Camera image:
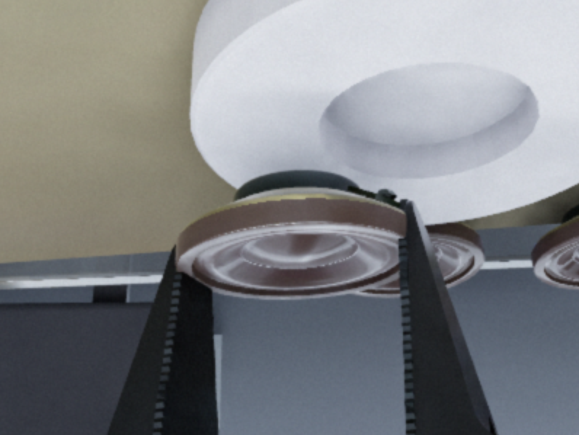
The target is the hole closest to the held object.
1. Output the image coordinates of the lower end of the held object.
(297, 192)
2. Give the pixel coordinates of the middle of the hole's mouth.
(428, 126)
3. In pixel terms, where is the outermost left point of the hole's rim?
(317, 135)
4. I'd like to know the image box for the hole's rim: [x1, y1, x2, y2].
[318, 63, 539, 178]
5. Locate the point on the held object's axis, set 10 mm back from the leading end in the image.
(300, 262)
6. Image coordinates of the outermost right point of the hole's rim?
(539, 117)
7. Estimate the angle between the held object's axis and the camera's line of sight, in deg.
68
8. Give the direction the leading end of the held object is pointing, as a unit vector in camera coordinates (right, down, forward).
[-0.06, -0.85, 0.52]
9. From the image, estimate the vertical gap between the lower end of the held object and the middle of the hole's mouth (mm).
10.0
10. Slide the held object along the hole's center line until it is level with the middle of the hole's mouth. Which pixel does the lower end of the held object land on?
(296, 131)
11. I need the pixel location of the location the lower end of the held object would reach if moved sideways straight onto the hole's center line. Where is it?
(436, 186)
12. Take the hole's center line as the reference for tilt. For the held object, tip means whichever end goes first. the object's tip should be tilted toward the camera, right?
no
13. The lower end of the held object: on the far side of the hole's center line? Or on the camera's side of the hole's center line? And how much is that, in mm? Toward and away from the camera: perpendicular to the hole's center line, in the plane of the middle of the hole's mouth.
1.6 mm to the camera's side
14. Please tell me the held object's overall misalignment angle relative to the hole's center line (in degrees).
6
